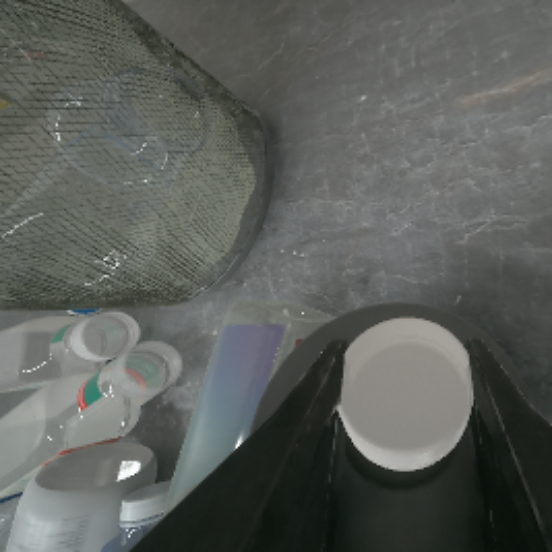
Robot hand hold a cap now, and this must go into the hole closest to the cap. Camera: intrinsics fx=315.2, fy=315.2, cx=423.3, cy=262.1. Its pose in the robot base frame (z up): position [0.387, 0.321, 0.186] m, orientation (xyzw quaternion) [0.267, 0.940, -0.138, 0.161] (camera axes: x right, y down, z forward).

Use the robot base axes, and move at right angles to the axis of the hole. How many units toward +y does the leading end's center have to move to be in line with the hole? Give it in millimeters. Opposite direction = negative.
-0.6
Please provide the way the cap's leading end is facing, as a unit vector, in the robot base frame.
[0.55, 0.31, -0.77]
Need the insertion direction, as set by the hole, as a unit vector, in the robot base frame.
[0.62, 0.29, -0.73]
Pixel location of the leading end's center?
(406, 396)
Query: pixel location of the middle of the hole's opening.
(401, 415)
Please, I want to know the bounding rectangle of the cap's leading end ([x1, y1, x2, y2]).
[343, 340, 469, 470]
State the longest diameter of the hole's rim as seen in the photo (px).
131
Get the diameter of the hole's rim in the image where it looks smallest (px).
123
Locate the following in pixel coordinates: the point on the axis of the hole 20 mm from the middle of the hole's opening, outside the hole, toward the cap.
(404, 392)
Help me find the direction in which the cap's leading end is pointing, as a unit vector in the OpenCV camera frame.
[-0.01, 0.69, 0.73]
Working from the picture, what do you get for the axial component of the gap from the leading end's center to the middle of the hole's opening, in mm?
17.5
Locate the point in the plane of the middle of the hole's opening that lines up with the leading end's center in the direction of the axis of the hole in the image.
(404, 416)
